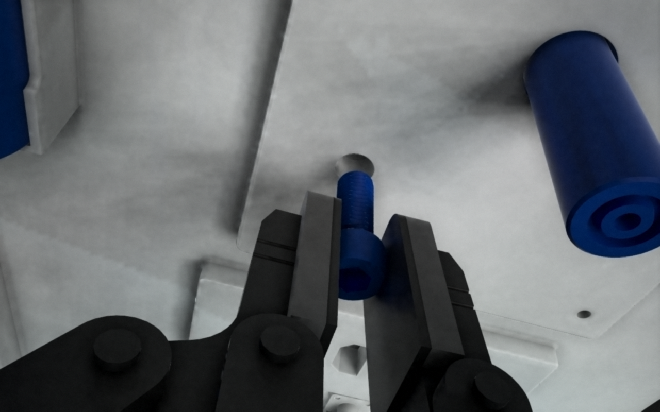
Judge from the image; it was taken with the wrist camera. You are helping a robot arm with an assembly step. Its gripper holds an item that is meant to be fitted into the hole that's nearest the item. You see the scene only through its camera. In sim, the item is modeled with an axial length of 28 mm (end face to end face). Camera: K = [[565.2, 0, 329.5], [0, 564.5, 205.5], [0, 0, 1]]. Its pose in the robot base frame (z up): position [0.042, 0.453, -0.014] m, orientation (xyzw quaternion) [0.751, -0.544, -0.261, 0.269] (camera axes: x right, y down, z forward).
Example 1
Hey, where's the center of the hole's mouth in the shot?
[354, 169]
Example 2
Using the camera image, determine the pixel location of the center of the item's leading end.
[355, 184]
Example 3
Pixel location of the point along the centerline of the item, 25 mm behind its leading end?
[352, 268]
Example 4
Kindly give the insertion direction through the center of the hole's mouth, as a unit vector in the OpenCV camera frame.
[0.10, -0.69, 0.72]
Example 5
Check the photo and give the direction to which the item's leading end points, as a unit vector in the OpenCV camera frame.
[0.06, -0.68, 0.73]
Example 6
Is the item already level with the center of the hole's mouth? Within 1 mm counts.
no
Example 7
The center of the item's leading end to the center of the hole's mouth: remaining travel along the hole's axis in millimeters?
6 mm
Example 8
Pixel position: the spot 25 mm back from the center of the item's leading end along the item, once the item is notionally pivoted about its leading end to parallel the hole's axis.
[347, 269]
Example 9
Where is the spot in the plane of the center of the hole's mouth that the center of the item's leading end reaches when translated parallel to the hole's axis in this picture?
[357, 168]
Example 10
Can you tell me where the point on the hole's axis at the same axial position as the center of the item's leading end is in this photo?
[352, 185]
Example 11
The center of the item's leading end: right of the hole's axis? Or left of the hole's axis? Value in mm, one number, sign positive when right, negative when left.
1
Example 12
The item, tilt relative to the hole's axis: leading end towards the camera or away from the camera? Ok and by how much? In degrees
away, 1°
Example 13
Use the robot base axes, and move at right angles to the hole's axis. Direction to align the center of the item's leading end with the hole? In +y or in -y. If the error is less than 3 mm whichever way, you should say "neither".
neither
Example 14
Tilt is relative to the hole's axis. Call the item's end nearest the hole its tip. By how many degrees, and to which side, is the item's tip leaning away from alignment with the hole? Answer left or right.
2 degrees, left
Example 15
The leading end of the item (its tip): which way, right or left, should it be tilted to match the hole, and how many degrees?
Right, 2°
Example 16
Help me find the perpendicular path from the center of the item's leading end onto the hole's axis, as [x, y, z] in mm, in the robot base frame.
[-0.4, 0.5, 0.0]
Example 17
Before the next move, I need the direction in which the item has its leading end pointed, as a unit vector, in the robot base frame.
[-0.03, 0.03, -1.00]
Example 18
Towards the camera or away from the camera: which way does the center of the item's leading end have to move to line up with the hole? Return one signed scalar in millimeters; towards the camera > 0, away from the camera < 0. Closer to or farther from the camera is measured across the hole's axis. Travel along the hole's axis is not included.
0
